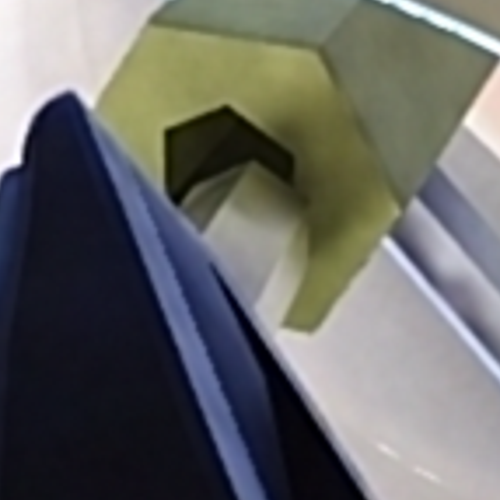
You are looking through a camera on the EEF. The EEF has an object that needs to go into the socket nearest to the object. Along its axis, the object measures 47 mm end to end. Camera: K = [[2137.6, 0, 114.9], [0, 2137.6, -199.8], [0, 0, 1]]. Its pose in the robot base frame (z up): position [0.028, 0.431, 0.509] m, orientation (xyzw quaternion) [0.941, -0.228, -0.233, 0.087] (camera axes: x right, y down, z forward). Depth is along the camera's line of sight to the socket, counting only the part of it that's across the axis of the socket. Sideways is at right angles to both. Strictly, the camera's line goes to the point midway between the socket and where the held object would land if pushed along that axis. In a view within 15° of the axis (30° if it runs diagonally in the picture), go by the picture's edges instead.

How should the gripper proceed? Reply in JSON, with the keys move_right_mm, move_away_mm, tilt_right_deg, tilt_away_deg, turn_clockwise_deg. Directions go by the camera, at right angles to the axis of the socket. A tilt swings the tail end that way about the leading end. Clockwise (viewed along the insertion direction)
{"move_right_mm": -1.9, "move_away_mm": -0.2, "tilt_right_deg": -2, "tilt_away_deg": 15, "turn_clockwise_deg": 0}
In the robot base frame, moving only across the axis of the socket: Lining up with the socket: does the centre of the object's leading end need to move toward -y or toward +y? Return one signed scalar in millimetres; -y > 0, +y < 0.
-1.8
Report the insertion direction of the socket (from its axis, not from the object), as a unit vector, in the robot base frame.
[0.00, 0.00, -1.00]
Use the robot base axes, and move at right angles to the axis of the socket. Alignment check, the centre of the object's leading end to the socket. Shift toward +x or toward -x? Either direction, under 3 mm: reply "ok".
ok
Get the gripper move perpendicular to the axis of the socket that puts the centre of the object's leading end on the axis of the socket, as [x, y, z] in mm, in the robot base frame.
[-0.6, 1.8, 0.0]
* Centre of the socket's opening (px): (228, 180)
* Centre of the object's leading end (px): (250, 226)
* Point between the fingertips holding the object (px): (26, 246)
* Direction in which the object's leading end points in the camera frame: [0.23, -0.09, 0.97]
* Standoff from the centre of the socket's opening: 1.2 mm
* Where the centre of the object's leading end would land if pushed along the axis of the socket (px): (260, 213)
